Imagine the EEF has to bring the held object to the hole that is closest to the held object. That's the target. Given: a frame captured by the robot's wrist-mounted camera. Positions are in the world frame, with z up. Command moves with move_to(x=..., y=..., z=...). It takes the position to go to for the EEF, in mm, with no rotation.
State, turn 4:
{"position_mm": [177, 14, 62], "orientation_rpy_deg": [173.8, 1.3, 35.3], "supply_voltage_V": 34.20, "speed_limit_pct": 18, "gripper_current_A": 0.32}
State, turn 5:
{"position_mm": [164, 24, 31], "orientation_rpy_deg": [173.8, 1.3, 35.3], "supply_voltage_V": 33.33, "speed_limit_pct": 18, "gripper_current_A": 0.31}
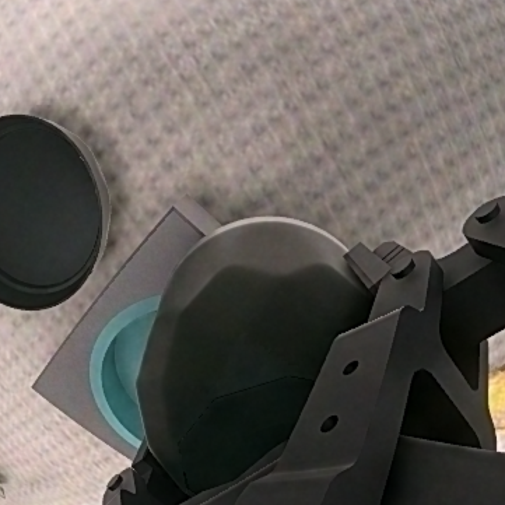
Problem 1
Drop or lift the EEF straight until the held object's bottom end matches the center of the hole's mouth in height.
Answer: move_to(x=164, y=24, z=27)
